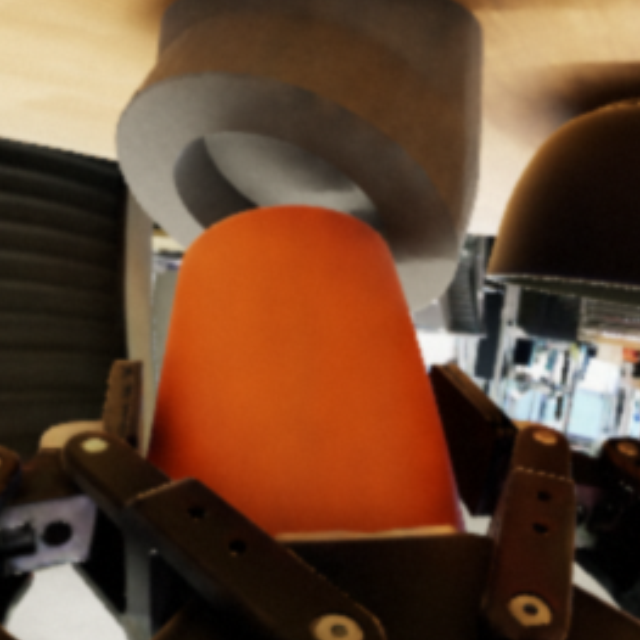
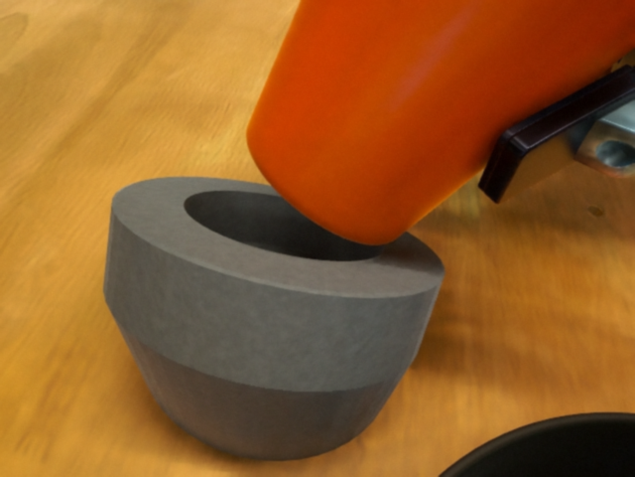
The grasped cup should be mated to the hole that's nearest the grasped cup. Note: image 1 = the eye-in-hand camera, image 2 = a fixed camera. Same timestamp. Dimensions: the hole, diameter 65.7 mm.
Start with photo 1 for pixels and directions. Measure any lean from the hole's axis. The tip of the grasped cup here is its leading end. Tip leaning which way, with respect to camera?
Away from the camera.
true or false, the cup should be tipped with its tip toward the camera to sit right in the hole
true
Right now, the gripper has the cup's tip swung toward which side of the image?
Left
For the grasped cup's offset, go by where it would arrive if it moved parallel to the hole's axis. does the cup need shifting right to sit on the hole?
no
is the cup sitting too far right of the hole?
yes
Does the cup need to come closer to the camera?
No.
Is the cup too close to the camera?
Yes.
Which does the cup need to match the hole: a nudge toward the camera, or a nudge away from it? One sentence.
It needs a nudge away from the camera.
